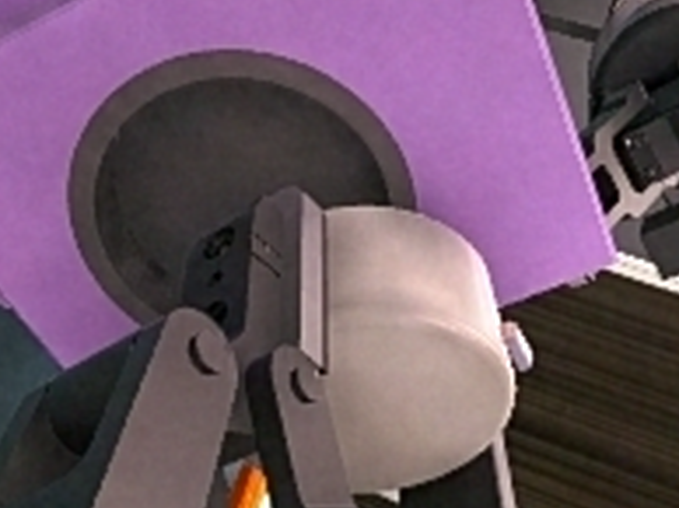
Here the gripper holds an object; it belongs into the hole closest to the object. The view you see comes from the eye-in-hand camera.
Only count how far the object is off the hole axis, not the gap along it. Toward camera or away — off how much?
12.4 mm away from the camera.
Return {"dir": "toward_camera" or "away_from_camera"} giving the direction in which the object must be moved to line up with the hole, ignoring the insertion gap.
{"dir": "toward_camera"}
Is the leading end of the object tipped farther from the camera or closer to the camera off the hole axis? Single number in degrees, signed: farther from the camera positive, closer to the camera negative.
-12.7
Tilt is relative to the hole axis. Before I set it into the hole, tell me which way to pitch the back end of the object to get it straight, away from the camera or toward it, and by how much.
Toward the camera by 12.7°
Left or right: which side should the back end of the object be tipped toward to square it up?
Left
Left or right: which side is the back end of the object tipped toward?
Right
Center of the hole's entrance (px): (244, 223)
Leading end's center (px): (356, 309)
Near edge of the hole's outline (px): (252, 78)
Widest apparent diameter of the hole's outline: 301 px
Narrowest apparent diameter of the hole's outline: 262 px
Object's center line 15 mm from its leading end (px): (361, 367)
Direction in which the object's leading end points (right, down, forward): [-0.08, -0.73, 0.68]
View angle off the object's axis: 46.9°
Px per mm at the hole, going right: 5.1
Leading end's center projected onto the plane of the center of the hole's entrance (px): (356, 288)
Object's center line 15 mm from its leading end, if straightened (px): (356, 354)
